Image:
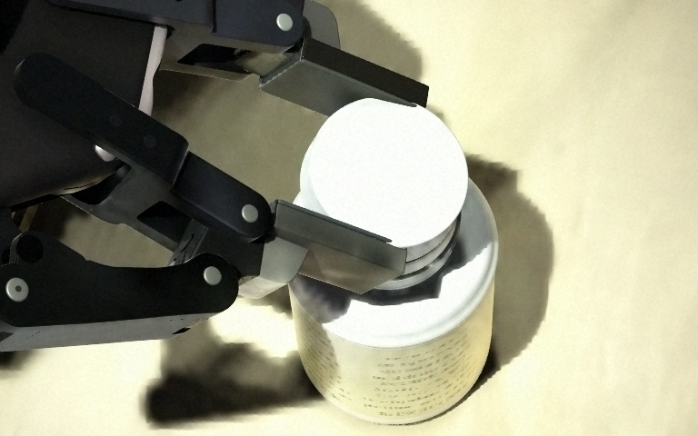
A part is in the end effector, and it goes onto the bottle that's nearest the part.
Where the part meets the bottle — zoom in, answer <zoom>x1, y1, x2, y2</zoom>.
<zoom>220, 70, 480, 330</zoom>
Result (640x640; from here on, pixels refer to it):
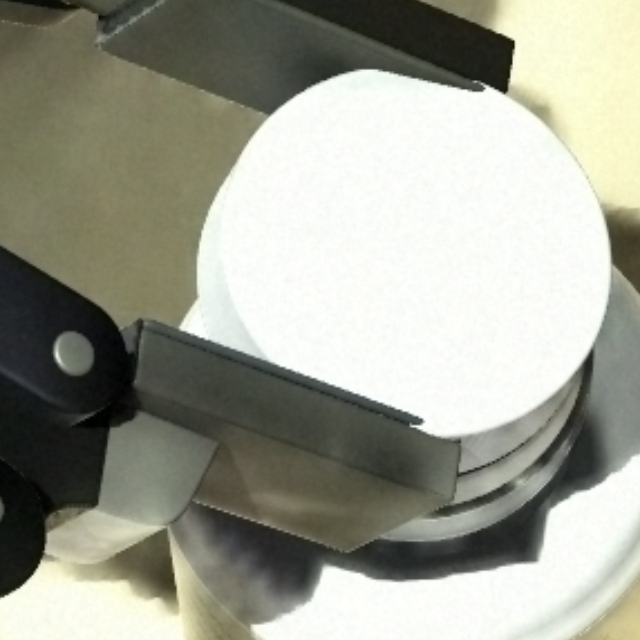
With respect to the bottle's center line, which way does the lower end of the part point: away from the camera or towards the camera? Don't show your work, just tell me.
away
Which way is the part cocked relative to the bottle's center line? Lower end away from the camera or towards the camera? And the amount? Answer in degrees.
3° away
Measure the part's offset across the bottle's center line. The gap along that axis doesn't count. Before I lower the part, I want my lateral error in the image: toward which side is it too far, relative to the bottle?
The left.
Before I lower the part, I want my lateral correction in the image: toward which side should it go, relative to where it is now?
The right.
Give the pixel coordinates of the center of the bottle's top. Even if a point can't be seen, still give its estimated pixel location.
(413, 325)
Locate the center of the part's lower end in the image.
(394, 290)
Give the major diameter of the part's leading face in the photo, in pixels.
402
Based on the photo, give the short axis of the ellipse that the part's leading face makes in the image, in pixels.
361
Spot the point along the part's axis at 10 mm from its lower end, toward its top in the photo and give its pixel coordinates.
(416, 252)
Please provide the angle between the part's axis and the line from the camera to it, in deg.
25
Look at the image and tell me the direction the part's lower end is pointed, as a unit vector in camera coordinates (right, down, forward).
[-0.20, 0.36, 0.91]
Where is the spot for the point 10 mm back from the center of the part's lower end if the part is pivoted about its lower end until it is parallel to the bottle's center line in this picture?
(391, 248)
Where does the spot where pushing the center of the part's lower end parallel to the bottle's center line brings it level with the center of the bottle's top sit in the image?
(395, 325)
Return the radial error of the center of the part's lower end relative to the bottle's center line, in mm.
2
